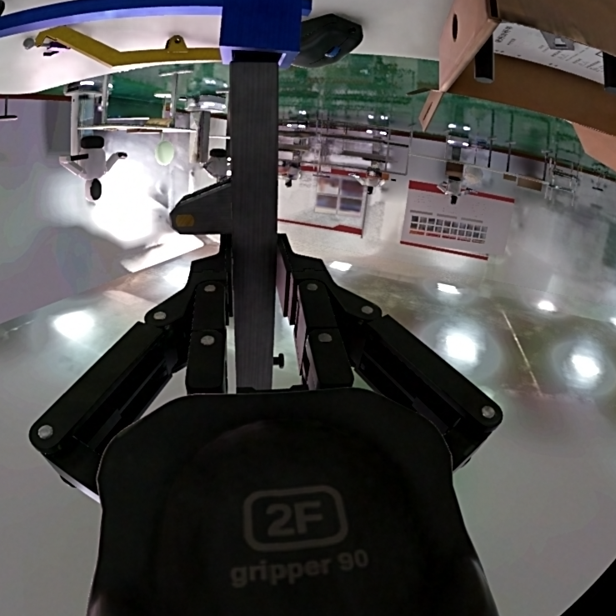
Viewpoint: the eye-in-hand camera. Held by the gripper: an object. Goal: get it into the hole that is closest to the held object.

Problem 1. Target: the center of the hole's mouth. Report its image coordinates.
[257, 57]
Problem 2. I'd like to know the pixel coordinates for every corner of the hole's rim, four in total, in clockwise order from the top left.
[232, 49], [284, 53], [278, 65], [233, 62]
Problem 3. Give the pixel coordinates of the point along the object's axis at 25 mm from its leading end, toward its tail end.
[253, 120]
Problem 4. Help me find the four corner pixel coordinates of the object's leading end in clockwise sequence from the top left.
[229, 60], [278, 60], [273, 68], [230, 68]
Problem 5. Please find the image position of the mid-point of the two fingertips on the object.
[252, 250]
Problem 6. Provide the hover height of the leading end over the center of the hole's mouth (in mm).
3.8
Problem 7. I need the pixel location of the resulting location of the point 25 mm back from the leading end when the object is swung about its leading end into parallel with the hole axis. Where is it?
[249, 120]
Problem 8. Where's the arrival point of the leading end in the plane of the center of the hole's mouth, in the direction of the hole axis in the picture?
[253, 56]
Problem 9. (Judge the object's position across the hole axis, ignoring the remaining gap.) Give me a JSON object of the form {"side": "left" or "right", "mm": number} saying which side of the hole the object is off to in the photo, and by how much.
{"side": "left", "mm": 1.7}
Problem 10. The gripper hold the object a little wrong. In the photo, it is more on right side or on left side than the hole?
Left side
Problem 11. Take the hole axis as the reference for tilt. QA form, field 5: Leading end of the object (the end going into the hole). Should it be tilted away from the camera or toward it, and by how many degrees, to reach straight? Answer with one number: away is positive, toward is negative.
3°
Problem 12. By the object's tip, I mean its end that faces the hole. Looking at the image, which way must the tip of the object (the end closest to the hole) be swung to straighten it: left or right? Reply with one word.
right
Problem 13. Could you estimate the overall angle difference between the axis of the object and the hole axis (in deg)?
5
